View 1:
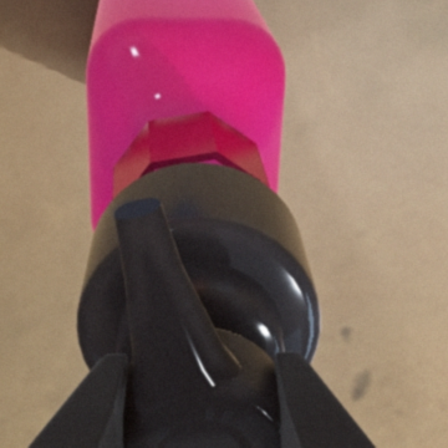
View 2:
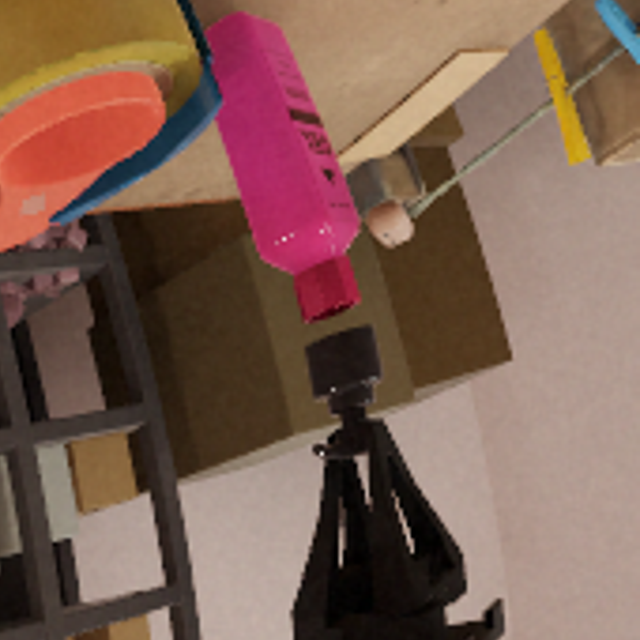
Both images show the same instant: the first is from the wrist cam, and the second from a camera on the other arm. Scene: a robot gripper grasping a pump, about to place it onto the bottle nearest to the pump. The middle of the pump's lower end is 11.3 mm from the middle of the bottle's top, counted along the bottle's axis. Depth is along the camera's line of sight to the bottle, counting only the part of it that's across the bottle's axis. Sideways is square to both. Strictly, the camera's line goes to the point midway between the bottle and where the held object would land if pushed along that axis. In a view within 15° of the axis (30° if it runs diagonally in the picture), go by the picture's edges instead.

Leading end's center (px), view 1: (197, 262)
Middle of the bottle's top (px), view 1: (196, 227)
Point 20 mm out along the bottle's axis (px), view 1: (204, 288)
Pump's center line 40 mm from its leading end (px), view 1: (202, 410)
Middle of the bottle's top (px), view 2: (332, 311)
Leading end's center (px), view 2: (339, 338)
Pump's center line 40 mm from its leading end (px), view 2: (356, 432)
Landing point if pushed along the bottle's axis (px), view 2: (332, 312)
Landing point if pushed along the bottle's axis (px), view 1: (193, 229)
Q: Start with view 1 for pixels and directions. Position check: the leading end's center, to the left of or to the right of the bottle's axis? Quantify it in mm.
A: Left, 1 mm
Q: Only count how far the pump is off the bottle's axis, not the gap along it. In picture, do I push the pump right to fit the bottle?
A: Yes
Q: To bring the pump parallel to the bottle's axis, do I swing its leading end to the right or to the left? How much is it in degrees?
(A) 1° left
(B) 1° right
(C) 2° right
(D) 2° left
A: D
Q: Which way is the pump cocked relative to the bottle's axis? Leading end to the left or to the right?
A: Right
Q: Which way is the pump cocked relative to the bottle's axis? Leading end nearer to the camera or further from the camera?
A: Further
